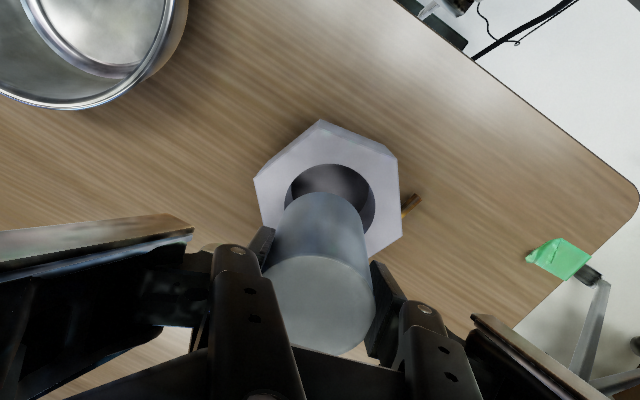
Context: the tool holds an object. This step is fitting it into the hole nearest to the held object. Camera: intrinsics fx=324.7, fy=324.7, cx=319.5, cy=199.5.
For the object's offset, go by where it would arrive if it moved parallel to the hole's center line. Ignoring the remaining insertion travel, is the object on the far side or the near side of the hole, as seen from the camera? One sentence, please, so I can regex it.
It is on the far side.
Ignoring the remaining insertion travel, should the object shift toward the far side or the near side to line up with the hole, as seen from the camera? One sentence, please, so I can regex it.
It should shift toward the near side.
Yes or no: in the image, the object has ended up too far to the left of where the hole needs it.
Yes
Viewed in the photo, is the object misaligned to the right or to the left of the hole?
Left
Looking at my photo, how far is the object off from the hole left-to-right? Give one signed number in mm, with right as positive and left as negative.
-4 mm
